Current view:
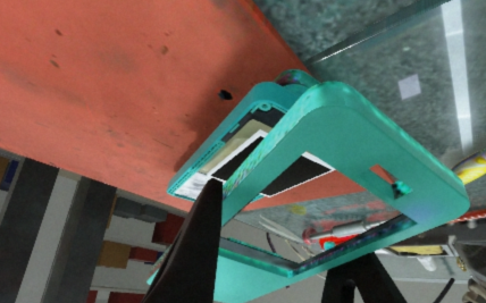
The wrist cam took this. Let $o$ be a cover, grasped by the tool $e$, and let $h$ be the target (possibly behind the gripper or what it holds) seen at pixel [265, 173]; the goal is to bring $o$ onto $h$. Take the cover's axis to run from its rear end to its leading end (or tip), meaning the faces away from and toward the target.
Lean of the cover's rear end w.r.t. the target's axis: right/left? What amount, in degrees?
Right, 1°
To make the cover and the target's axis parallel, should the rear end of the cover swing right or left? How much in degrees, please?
Left, 1°
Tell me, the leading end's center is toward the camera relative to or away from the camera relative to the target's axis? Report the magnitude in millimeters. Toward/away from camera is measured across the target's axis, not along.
Toward, 19.3 mm
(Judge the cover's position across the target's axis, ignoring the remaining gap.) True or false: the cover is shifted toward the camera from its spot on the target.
True
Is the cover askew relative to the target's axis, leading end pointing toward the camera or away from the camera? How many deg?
Away, 17°
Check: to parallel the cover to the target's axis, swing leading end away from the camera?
No
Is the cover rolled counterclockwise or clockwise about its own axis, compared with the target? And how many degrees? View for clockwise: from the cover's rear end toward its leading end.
Counterclockwise, 1°
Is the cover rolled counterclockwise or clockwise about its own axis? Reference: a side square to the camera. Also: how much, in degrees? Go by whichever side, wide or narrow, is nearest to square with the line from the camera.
Clockwise, 28°
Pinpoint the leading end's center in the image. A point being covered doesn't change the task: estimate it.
(253, 239)
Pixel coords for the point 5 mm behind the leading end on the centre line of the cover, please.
(252, 251)
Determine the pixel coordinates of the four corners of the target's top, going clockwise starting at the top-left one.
(205, 176), (259, 132), (336, 169), (269, 198)
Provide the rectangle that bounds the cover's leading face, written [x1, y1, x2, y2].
[149, 79, 448, 290]
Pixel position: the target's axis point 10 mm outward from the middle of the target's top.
(263, 192)
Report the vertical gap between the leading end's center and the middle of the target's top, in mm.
36.9 mm
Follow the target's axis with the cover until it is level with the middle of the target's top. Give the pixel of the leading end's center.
(264, 153)
